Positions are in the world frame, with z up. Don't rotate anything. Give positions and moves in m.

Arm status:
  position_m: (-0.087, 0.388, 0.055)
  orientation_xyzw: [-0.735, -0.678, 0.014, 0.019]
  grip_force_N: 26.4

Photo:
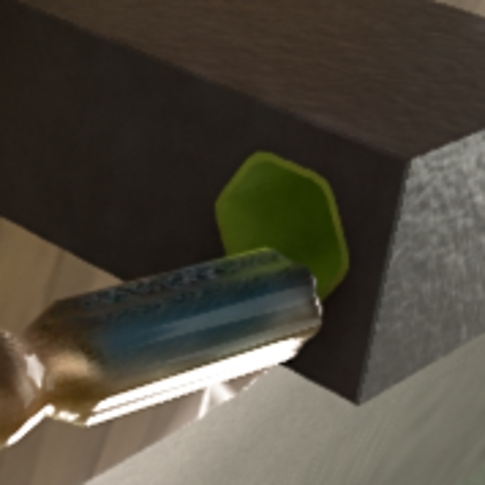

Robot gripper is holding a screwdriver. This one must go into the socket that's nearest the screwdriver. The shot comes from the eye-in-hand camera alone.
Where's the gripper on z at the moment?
0.055 m
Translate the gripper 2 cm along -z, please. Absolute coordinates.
(-0.087, 0.388, 0.035)
